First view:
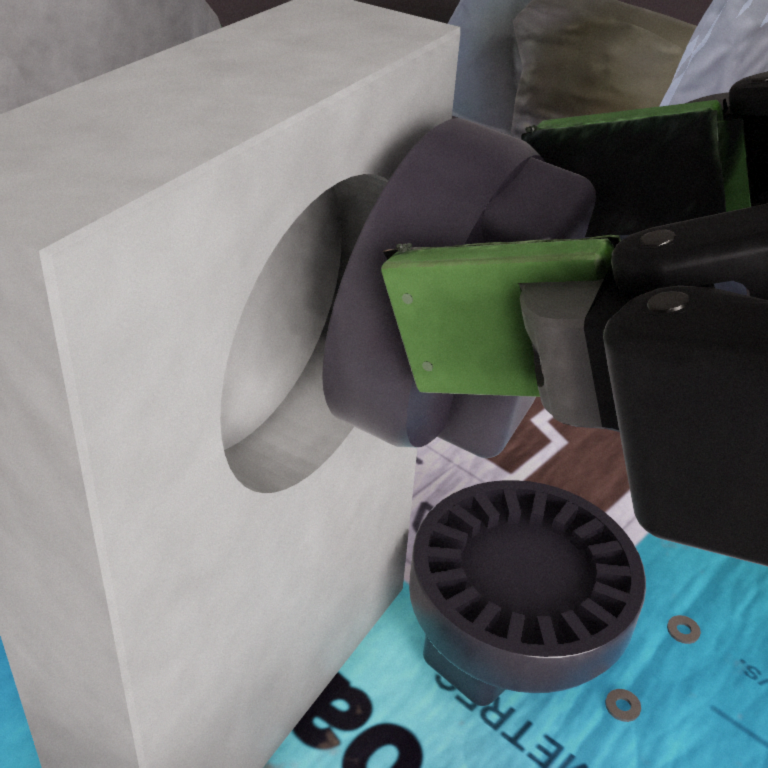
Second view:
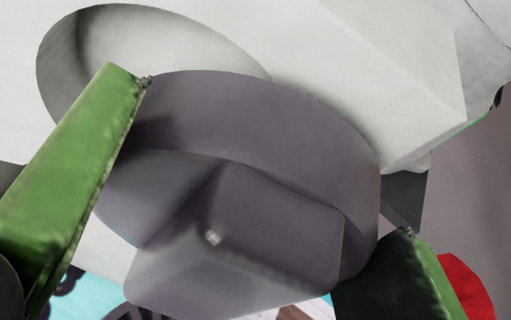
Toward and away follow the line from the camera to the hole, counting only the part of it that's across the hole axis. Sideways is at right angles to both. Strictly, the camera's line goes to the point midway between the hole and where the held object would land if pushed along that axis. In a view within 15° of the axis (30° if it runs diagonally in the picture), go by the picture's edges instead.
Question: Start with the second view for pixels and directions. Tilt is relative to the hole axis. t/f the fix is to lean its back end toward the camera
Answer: true
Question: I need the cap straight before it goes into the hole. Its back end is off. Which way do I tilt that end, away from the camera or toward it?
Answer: Toward the camera.
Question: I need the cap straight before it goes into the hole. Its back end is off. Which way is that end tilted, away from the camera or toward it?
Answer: Away from the camera.
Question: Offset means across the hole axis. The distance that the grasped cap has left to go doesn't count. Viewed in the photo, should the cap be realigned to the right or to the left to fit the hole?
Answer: Left
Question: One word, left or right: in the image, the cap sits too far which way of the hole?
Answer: right
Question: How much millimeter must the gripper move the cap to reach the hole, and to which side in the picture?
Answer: 19 mm to the left
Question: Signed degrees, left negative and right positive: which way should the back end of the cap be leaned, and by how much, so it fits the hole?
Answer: -2.1°
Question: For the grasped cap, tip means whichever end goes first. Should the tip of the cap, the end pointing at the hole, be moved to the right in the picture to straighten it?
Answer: Yes
